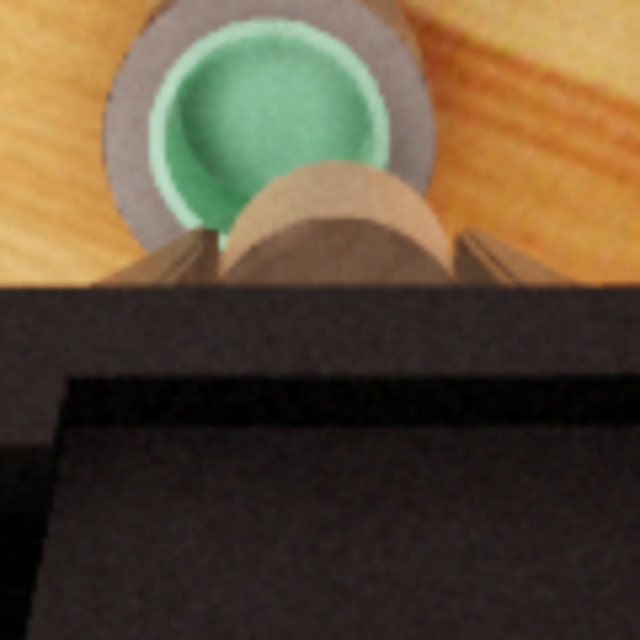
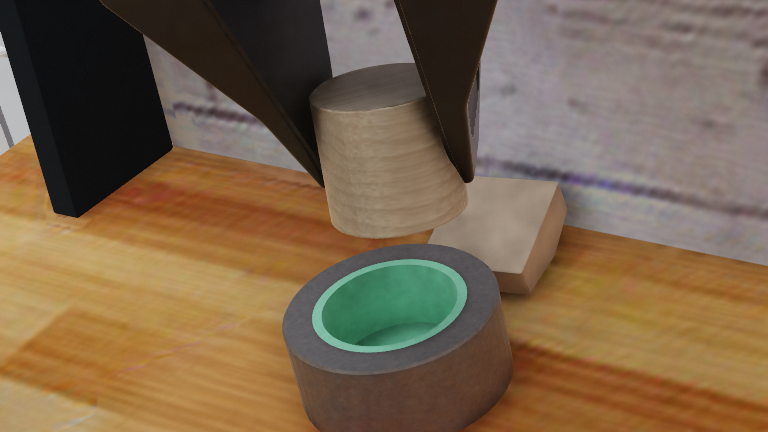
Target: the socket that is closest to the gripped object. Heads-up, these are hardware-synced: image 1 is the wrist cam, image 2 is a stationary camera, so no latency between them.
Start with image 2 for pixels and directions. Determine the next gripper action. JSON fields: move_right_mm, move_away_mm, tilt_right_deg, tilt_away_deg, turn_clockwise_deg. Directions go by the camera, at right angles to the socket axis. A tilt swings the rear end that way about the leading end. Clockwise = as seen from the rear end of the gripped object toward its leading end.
{"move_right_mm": -7.3, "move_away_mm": 11.1, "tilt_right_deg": -3, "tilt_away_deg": -8, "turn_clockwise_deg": 0}
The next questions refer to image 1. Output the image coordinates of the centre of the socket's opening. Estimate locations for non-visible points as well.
(268, 139)
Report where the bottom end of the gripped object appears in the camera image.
(337, 283)
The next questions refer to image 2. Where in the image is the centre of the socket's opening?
(389, 304)
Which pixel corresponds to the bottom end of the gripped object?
(399, 210)
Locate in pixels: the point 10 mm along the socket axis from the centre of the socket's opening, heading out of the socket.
(380, 269)
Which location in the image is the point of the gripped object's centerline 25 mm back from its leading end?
(382, 103)
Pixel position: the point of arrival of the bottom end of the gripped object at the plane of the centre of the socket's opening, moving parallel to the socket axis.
(425, 322)
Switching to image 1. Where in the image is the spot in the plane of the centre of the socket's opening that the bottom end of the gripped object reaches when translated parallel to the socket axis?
(338, 190)
